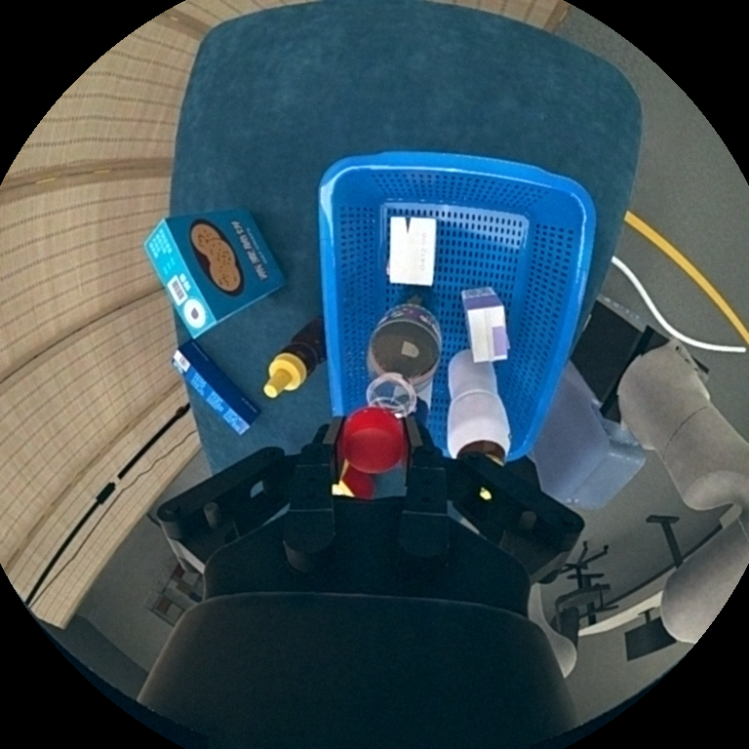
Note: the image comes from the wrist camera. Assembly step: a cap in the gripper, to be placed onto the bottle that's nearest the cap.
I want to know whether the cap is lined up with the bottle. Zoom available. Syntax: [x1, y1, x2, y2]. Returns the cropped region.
[300, 360, 430, 490]
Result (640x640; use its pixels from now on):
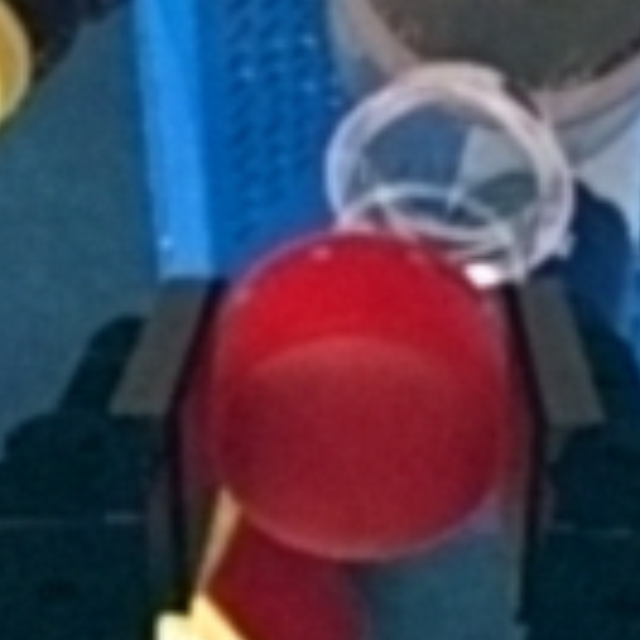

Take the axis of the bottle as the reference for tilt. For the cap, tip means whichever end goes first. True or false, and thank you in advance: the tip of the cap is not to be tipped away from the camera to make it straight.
True

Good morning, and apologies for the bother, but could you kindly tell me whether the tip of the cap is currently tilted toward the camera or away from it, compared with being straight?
Away

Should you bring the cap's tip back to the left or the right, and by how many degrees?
The right, 9°

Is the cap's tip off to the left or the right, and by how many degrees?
The left, 9°

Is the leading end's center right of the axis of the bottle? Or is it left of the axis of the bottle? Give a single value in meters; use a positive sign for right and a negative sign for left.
-0.0040

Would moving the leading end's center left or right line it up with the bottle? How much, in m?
Right, 0.0040 m

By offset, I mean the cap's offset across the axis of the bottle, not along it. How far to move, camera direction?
7.1 mm away from the camera.

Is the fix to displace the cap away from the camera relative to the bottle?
Yes

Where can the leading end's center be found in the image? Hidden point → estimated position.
x=360, y=356

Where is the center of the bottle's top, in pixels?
x=425, y=266

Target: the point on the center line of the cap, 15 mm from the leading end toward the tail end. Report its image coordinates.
x=358, y=440

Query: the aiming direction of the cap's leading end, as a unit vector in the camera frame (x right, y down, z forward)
[0.01, -0.37, 0.93]

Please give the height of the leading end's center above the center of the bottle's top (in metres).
0.0261 m

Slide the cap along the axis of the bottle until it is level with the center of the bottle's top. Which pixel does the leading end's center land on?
x=407, y=213

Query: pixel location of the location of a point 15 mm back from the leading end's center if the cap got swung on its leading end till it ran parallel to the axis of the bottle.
x=327, y=456
